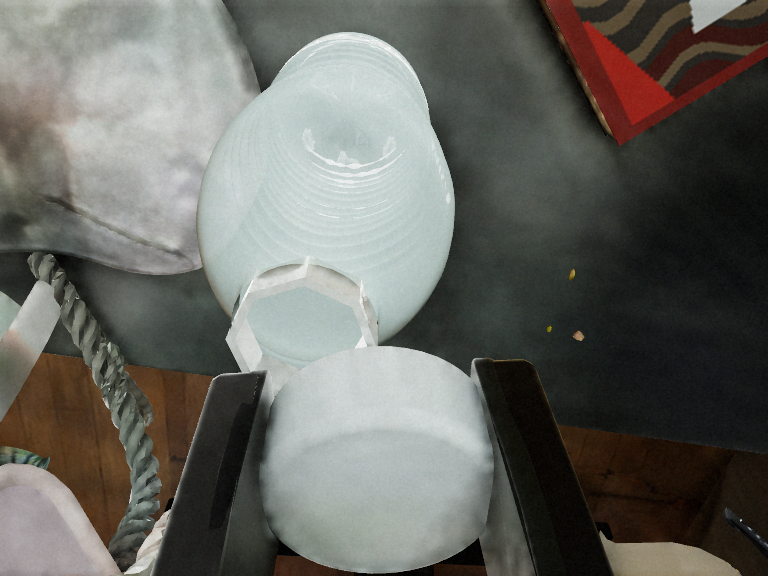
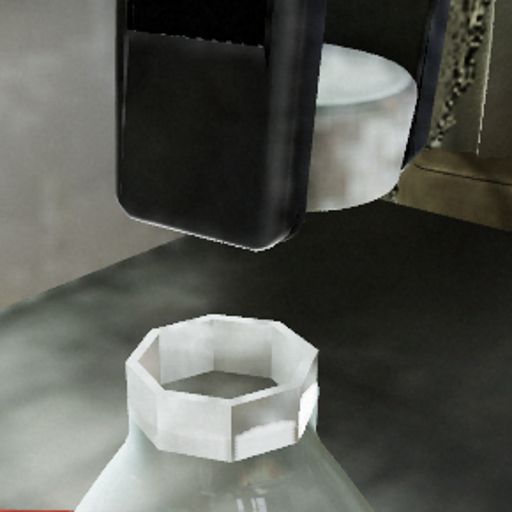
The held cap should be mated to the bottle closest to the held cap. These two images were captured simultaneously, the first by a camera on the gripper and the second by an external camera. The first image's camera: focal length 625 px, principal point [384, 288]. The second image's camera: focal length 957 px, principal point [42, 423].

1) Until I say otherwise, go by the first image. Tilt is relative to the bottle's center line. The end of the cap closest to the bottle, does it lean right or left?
It leans left.

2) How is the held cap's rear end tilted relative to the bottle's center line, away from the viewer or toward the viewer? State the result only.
away

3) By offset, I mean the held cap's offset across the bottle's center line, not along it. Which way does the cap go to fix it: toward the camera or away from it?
Away from the camera, 1.5 mm.

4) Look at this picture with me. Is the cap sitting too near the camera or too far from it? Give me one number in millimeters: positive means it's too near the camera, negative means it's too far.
+1.5 mm
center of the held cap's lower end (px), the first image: [379, 431]
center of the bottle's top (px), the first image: [302, 345]
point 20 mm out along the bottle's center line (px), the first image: [287, 425]
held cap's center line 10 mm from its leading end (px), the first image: [381, 493]
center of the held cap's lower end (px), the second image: [276, 165]
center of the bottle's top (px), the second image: [221, 355]
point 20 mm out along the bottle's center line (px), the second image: [221, 208]
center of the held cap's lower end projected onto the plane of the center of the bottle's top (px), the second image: [270, 319]
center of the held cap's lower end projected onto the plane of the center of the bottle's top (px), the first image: [378, 343]
